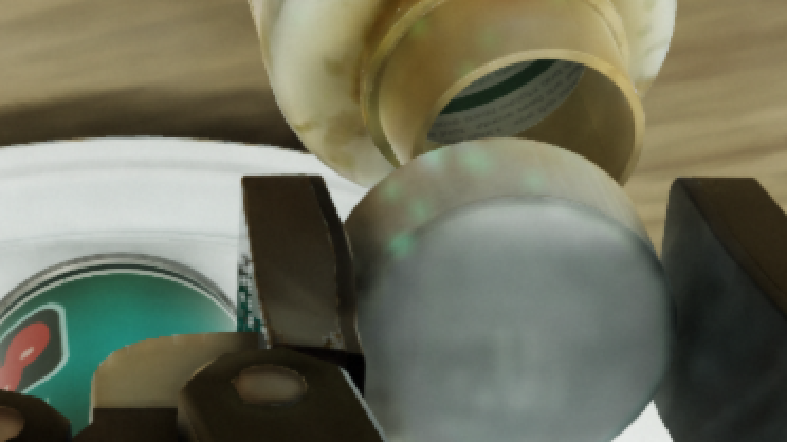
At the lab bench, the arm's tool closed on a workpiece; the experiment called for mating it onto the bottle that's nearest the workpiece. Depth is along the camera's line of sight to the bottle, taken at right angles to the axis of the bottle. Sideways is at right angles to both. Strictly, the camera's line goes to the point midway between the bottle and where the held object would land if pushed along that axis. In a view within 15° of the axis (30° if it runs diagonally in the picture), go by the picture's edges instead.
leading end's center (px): (484, 280)
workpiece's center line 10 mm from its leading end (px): (508, 339)
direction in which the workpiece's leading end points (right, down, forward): [0.02, -0.43, 0.90]
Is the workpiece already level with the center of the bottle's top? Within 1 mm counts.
no
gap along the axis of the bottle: 18.1 mm
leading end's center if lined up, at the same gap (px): (585, 268)
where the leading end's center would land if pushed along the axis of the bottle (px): (436, 160)
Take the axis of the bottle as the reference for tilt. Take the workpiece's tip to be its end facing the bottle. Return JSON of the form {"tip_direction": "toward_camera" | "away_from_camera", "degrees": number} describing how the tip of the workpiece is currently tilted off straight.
{"tip_direction": "away_from_camera", "degrees": 10}
